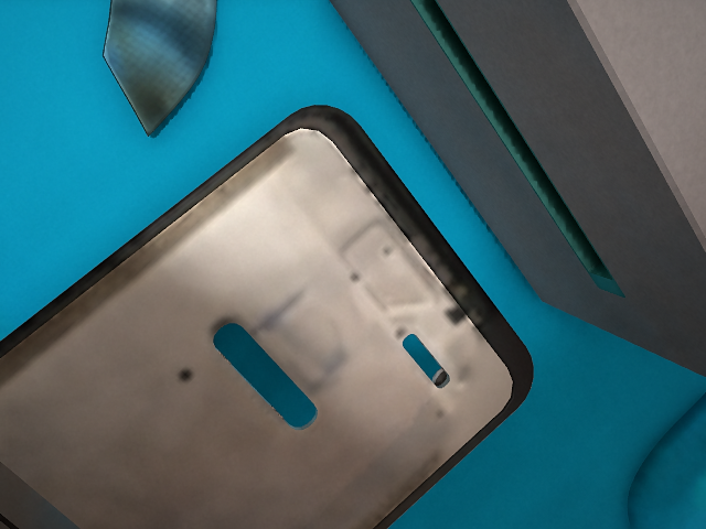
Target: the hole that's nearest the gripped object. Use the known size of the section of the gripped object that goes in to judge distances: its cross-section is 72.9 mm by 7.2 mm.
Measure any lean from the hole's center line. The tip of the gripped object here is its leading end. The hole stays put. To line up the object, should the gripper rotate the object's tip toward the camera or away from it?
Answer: Rotate the tip 4° toward the camera.

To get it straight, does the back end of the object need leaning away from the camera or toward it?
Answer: Away from the camera

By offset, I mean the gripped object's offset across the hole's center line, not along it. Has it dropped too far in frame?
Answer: Yes

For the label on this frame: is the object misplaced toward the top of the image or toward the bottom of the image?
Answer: Bottom

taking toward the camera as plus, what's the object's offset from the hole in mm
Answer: -7 mm

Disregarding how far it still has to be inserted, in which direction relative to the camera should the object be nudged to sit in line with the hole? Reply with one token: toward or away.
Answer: toward

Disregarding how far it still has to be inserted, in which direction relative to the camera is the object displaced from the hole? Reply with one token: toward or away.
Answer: away
